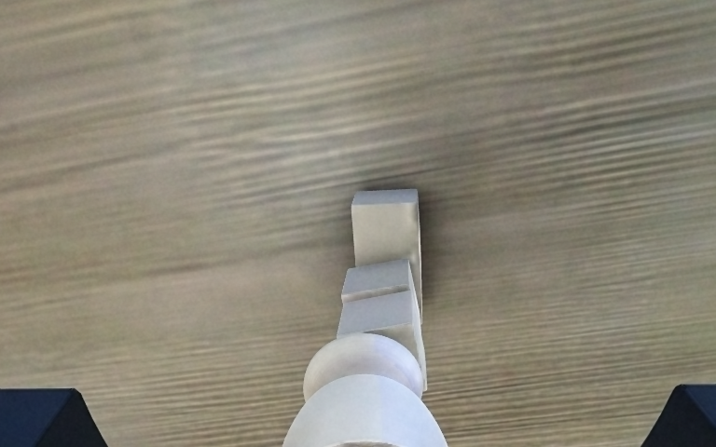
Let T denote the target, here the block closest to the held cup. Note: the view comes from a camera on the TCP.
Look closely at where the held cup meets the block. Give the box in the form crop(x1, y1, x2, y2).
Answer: crop(270, 207, 510, 447)
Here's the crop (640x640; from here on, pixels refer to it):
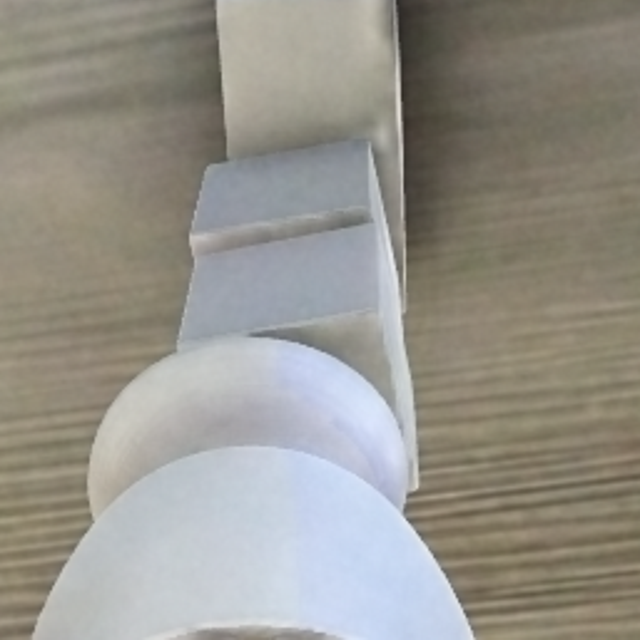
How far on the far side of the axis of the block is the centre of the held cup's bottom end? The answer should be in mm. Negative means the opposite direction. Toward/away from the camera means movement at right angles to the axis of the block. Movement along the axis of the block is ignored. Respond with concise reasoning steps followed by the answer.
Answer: Leading end at [248, 475], block at [298, 423]
Gap along the axis ≈ 15.7 mm
Pushed straight on, it lands at [254, 409]
Its miss has a component of 10.6 px to the near side
Scale that way ≈ 6.23 px/mm
Offset = 10.6 / 6.23 = 1.7 mm
=> -1.7
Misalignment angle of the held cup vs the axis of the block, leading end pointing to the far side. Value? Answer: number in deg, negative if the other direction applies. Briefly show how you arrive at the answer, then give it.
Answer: Leading end at [248, 475]
20 mm back along its center line: [250, 574]
If it were straight, that would be at [238, 575]
The difference has a component of 1.2 px to the near side
At about 7.15 px/mm, that's 1.2 / 7.15 = 0.2 mm
Its rear end leans asin(0.2 / 20) = 1° that way, so its leading end points to the far side
=> 1
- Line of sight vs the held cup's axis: 34°
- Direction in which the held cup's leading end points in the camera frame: [0.00, -0.31, 0.95]
